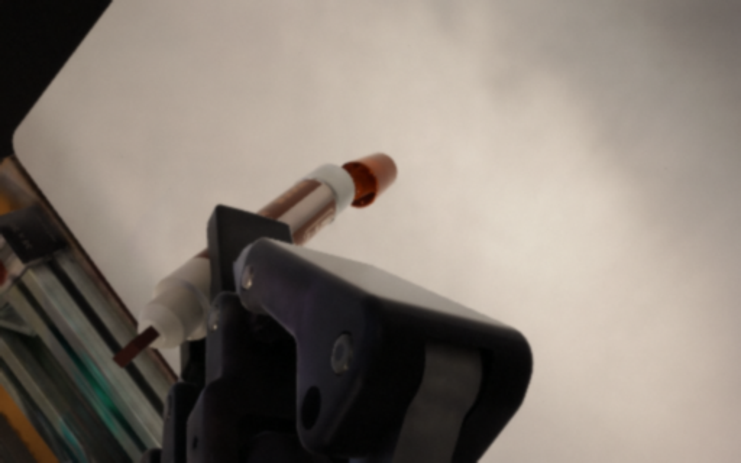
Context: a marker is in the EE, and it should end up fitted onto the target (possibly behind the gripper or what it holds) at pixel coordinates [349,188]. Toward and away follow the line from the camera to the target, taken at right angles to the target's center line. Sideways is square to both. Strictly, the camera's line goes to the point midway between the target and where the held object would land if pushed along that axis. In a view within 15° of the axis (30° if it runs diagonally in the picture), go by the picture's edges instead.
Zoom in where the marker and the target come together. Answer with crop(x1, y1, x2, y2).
crop(270, 120, 420, 270)
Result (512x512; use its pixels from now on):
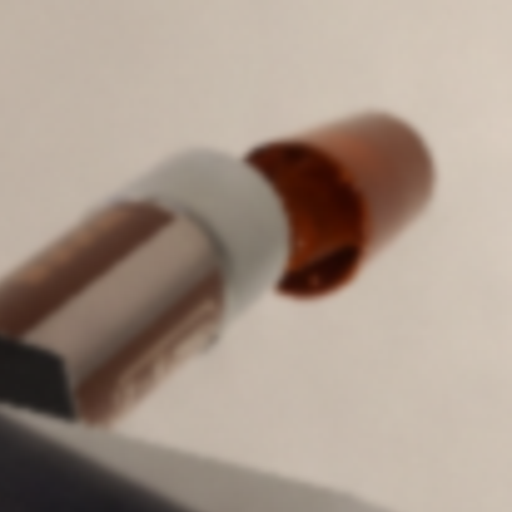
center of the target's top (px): [272, 234]
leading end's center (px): [210, 229]
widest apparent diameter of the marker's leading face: 173 px
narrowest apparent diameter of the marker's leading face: 149 px
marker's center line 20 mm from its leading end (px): [129, 294]
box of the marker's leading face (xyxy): [131, 146, 291, 310]
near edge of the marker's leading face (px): [276, 190]
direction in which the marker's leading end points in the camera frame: [0.34, -0.37, 0.87]
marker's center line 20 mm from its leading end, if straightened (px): [114, 283]
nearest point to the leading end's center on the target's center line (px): [229, 259]
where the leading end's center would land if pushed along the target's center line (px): [254, 205]
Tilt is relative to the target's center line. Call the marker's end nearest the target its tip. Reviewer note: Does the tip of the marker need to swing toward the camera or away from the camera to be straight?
The tip needs to swing 2° toward the camera.
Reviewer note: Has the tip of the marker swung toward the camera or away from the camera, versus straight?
The tip has swung 2° away from the camera.
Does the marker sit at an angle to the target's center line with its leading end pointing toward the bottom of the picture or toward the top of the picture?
up
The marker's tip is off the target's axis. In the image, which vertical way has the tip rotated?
Up
